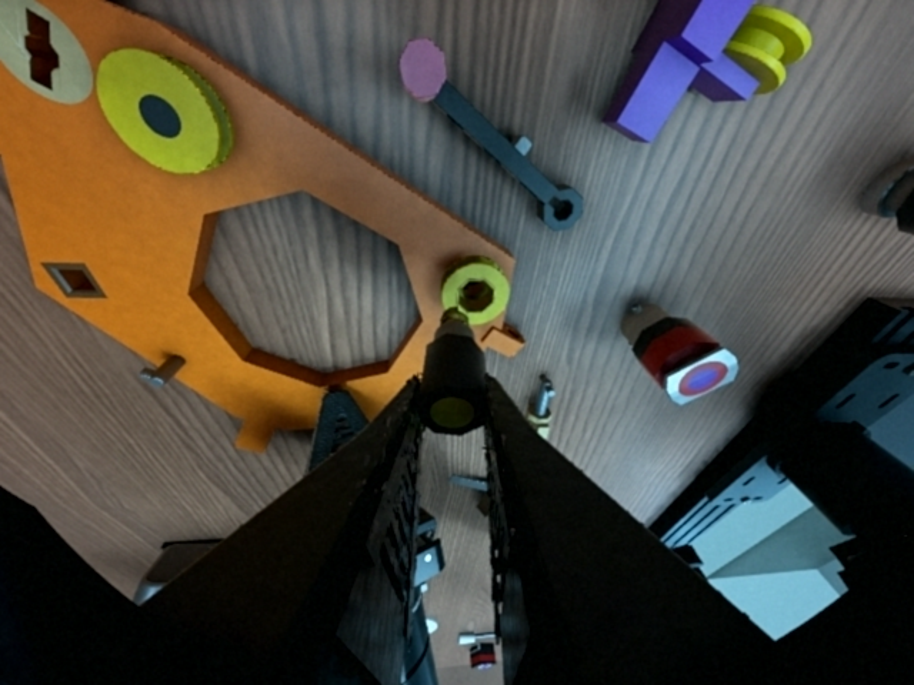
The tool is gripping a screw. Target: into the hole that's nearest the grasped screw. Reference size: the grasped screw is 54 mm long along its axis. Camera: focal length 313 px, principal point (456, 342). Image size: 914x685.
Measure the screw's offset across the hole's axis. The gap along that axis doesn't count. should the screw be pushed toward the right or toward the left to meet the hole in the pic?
toward the right
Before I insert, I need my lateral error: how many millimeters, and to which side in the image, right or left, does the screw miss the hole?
11.5 mm, left
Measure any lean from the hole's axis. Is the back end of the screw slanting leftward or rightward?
It slants leftward.
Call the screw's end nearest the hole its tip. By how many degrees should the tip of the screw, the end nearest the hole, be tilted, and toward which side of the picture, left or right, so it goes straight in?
6° to the left
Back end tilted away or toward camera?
toward
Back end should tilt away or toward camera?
away
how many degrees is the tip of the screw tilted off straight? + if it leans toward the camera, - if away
-2°
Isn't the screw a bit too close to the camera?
Yes
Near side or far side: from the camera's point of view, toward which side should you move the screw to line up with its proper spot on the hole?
Far side
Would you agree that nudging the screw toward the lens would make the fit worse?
Yes
